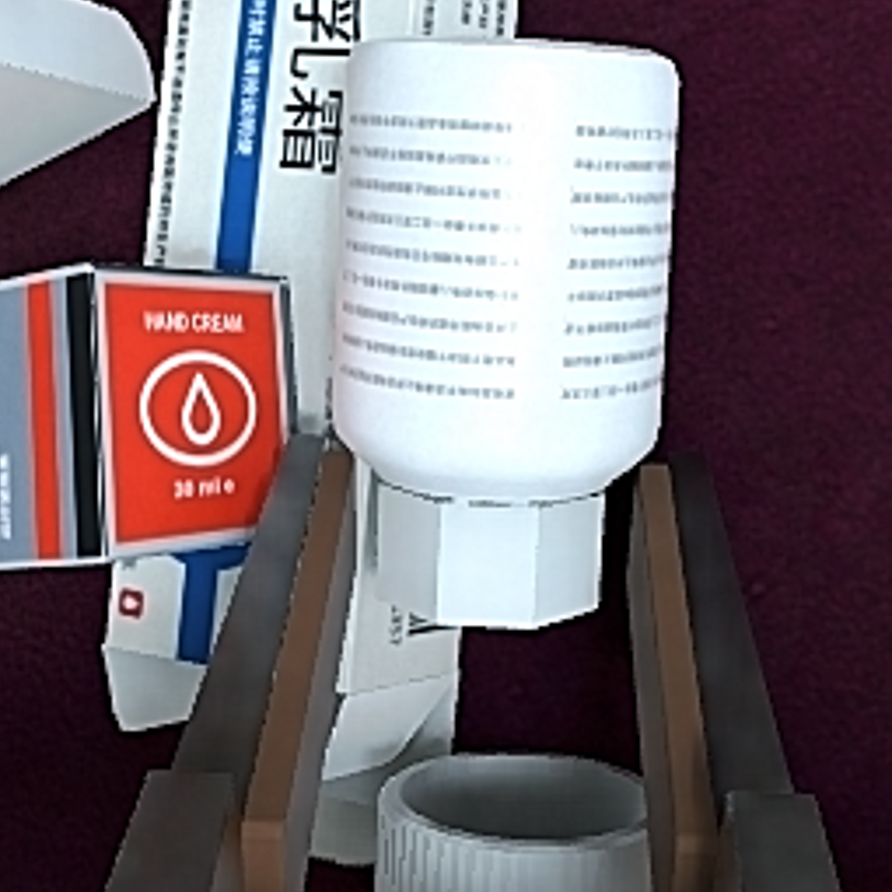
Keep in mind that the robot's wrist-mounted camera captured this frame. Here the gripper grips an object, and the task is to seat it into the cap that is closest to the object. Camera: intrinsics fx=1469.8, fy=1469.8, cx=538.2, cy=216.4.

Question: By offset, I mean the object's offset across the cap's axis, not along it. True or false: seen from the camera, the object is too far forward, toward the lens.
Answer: False
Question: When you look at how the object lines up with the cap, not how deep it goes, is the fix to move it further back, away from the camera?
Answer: No
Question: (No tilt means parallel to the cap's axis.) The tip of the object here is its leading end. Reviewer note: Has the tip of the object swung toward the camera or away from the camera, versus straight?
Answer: The tip has swung 7° away from the camera.
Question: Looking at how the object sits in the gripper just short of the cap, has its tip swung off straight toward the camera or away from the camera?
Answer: Its tip has swung 7° away from the camera.
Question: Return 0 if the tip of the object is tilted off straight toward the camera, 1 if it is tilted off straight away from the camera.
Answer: 1
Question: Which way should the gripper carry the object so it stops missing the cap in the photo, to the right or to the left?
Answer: It should carry it to the right.
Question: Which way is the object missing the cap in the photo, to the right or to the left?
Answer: It's missing it to the left.
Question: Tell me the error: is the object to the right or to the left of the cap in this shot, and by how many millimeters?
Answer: To the left, 4.9 millimeters
